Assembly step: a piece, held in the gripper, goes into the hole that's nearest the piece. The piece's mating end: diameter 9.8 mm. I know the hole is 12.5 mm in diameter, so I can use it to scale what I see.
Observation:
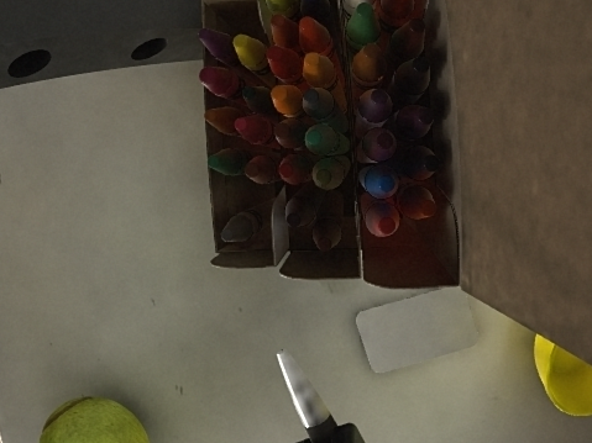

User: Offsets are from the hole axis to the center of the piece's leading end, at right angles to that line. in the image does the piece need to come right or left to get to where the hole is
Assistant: right
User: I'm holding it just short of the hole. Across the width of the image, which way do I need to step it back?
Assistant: To the right.
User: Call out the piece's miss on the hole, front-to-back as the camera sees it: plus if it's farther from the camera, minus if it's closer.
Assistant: -10 mm
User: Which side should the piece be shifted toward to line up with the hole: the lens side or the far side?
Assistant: the far side
